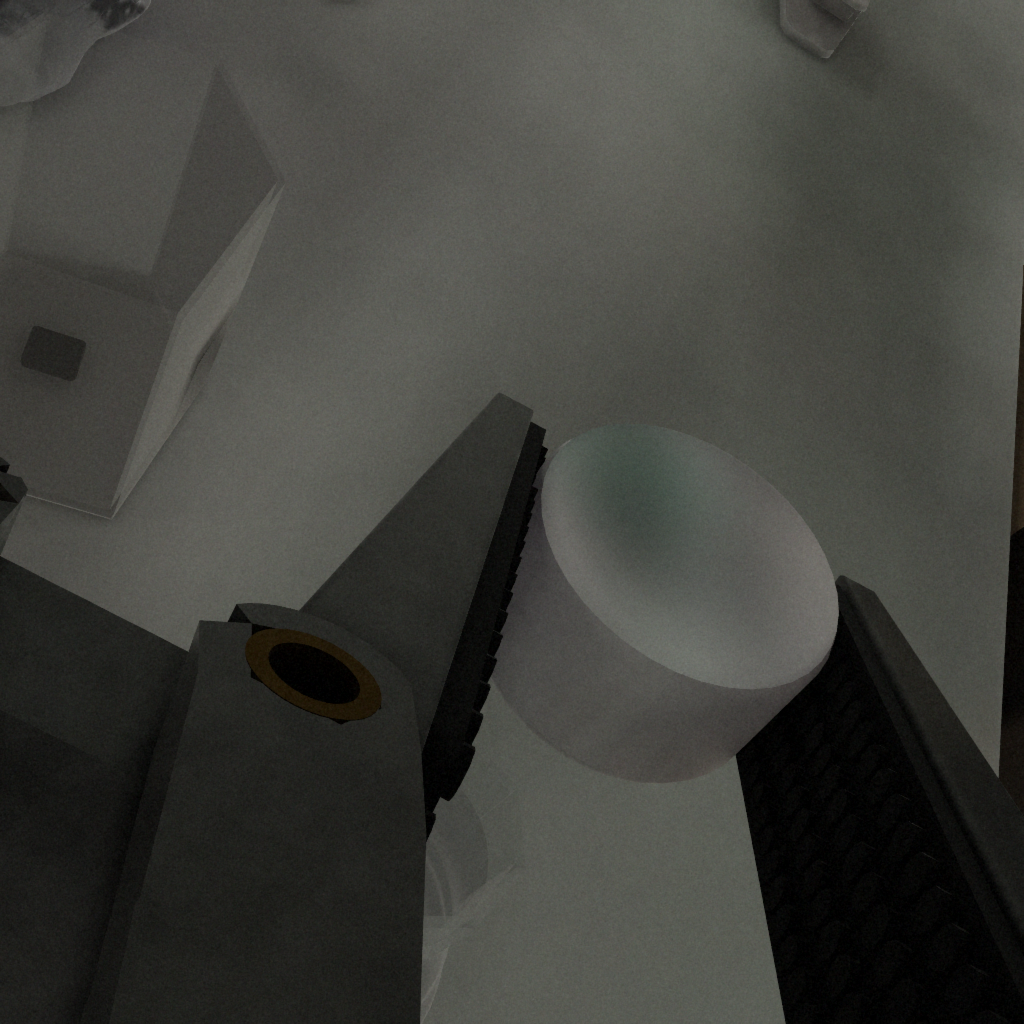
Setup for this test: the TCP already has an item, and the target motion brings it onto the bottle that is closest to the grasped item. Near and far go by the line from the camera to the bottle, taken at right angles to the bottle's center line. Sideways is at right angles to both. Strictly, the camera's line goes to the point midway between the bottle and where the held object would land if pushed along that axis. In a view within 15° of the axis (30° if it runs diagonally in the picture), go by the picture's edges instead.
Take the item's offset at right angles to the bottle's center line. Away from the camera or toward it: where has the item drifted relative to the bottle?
Away from it
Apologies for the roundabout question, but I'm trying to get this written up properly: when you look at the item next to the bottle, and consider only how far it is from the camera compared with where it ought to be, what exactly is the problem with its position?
It's too far from the camera
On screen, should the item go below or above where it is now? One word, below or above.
below
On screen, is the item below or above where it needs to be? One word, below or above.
above
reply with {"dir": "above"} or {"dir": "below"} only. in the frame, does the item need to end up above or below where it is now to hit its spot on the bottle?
{"dir": "below"}
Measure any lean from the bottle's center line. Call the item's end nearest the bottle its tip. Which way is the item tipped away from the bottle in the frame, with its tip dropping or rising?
dropping
